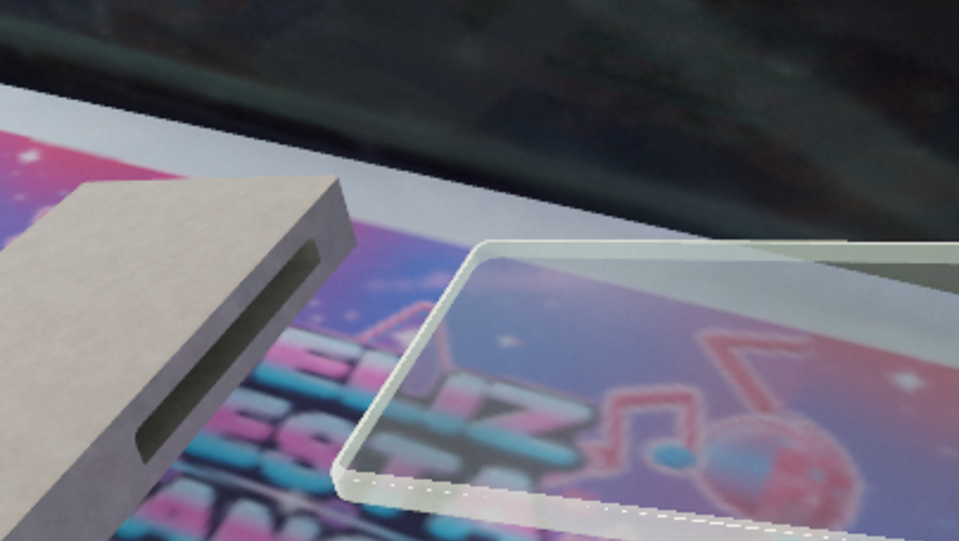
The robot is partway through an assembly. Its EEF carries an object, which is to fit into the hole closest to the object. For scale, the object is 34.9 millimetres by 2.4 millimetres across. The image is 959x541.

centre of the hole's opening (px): x=236, y=339
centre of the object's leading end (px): x=409, y=353
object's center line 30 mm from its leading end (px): x=780, y=377
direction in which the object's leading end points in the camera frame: [-0.81, -0.01, 0.59]
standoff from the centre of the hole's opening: 21.9 mm
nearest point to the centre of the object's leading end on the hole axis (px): x=435, y=351
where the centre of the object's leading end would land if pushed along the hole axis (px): x=206, y=341
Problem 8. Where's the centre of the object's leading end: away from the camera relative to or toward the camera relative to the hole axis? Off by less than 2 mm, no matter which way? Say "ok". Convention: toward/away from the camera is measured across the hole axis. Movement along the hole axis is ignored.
toward
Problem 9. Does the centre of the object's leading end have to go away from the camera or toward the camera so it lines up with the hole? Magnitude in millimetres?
away, 5.1 mm
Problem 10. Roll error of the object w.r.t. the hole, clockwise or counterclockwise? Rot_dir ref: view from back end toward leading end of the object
counterclockwise
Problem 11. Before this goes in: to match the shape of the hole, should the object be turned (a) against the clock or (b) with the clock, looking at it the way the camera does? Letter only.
b
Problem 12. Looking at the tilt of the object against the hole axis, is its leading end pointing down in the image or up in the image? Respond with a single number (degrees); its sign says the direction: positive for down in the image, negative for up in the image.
-0.1
